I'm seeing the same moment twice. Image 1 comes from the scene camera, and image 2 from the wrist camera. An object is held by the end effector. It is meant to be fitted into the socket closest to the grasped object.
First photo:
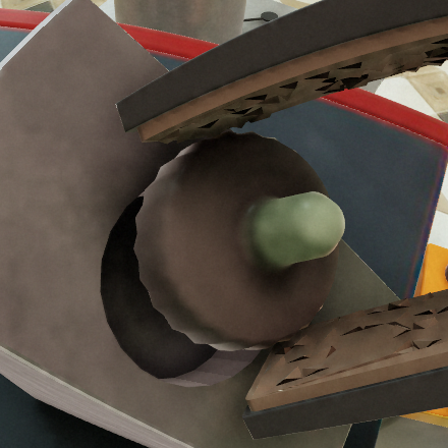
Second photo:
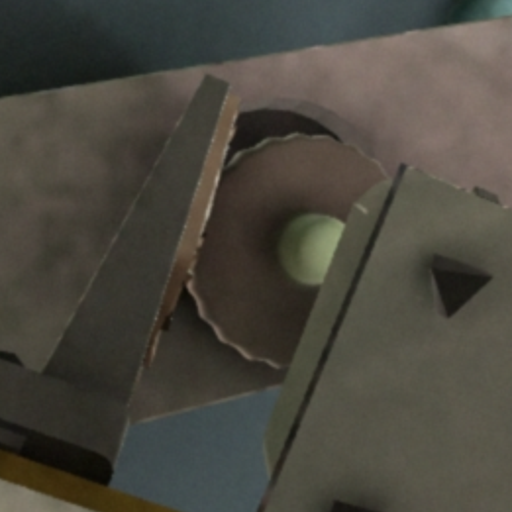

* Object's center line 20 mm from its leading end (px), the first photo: (307, 226)
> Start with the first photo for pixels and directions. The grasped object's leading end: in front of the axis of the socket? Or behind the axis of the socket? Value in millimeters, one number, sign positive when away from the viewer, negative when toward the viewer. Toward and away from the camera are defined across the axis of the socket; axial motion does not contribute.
4.1
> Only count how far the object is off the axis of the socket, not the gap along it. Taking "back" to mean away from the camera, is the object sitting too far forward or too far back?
too far back
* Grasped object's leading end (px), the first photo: (229, 244)
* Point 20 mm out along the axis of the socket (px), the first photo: (269, 271)
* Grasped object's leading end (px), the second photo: (296, 248)
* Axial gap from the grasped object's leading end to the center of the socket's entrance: 4.4 mm
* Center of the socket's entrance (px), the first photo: (200, 280)
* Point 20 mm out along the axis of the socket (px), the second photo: (301, 203)
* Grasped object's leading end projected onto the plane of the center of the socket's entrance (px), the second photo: (291, 248)
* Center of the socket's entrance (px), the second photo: (281, 208)
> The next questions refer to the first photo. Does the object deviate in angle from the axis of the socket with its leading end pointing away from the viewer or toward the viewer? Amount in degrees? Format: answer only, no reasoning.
Toward, 0.3°
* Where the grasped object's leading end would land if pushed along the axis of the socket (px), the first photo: (215, 247)
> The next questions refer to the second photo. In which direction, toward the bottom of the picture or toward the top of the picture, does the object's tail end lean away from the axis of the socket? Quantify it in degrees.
Down, 0.7°
